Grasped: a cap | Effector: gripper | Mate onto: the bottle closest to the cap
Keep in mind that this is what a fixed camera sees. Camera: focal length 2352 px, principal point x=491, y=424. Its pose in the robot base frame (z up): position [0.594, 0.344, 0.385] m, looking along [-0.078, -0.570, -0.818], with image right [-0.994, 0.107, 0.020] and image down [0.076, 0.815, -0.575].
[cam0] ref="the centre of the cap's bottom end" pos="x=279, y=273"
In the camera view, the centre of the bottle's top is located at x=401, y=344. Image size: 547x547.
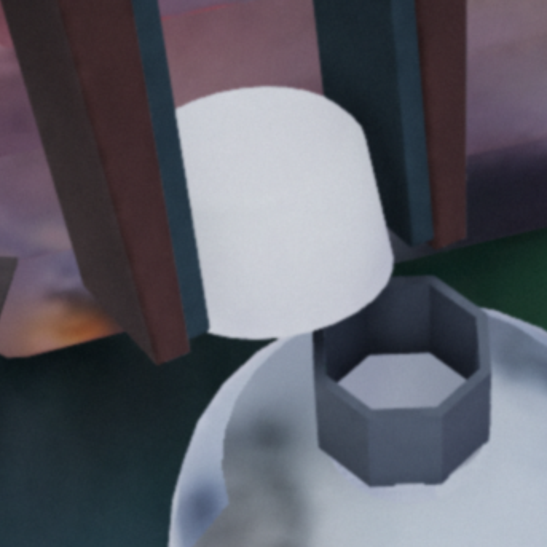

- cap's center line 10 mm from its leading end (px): x=266, y=203
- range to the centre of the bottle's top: 29.2 cm
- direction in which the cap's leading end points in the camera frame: [0.09, 0.80, 0.60]
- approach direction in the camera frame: [-0.02, 0.58, 0.82]
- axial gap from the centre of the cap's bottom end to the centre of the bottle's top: 8 mm
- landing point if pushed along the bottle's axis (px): x=282, y=314
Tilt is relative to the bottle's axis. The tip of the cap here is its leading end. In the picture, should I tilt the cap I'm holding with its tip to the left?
Yes
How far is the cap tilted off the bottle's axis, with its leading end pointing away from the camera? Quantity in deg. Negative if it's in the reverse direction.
-18
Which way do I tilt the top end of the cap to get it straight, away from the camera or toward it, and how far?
Toward the camera, 18 degrees
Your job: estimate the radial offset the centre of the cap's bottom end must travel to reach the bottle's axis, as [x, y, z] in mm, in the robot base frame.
[-14.4, 6.0, 0.0]
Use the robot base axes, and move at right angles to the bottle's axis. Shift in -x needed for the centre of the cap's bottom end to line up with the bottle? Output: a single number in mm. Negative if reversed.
14
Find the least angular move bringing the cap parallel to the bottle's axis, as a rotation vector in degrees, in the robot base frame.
[-18, -5, 0]
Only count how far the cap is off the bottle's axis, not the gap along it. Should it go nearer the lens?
Yes
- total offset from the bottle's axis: 16 mm
